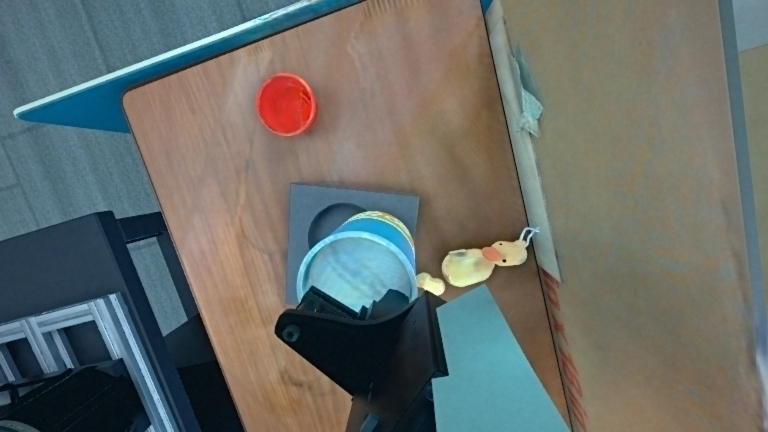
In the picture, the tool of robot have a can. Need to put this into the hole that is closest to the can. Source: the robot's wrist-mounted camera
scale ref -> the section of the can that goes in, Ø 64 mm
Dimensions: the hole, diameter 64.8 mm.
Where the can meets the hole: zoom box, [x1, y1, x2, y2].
[280, 120, 490, 330]
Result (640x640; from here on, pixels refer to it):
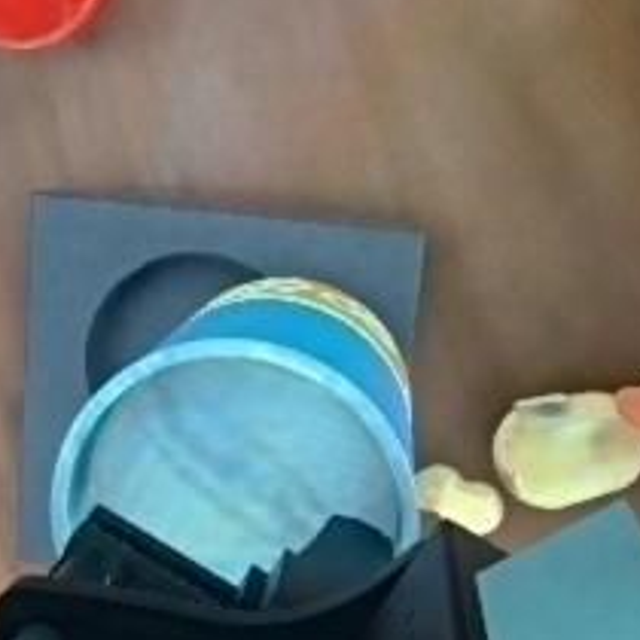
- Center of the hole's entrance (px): (197, 367)
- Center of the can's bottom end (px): (286, 399)
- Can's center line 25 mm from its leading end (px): (272, 429)
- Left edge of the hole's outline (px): (85, 364)
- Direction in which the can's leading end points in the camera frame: [0.09, -0.16, 0.98]
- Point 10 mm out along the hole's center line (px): (189, 375)
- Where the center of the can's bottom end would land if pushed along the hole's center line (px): (294, 382)
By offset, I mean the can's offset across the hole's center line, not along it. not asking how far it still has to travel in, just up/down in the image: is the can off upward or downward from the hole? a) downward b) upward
a
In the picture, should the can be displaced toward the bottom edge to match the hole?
No
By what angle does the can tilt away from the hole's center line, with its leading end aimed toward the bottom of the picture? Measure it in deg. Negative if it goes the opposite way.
0.0
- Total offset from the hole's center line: 2.75 cm
